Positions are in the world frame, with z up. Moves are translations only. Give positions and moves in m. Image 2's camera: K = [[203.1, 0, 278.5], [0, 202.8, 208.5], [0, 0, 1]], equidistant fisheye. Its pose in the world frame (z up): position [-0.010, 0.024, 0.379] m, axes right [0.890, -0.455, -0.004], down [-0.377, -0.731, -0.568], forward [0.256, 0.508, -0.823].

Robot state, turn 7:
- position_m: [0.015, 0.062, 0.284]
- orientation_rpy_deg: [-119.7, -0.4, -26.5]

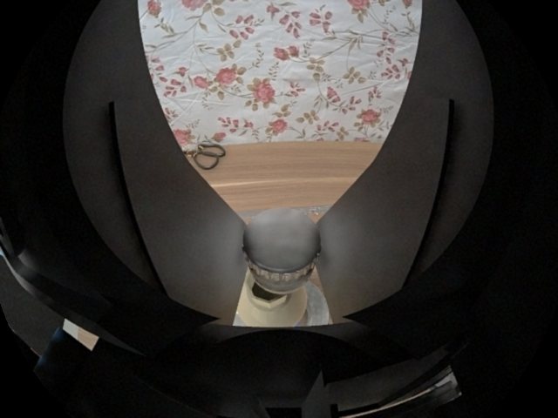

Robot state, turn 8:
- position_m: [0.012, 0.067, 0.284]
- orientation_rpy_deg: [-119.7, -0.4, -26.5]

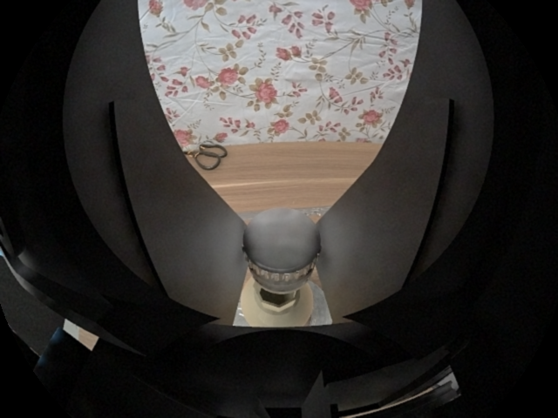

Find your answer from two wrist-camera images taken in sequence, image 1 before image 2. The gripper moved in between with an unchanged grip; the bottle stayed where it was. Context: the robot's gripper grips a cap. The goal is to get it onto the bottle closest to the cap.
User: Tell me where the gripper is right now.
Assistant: [0.012, 0.067, 0.284]

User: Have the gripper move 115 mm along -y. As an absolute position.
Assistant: [0.012, -0.048, 0.284]

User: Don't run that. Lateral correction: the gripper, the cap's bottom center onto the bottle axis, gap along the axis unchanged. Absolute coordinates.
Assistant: [0.007, 0.062, 0.284]
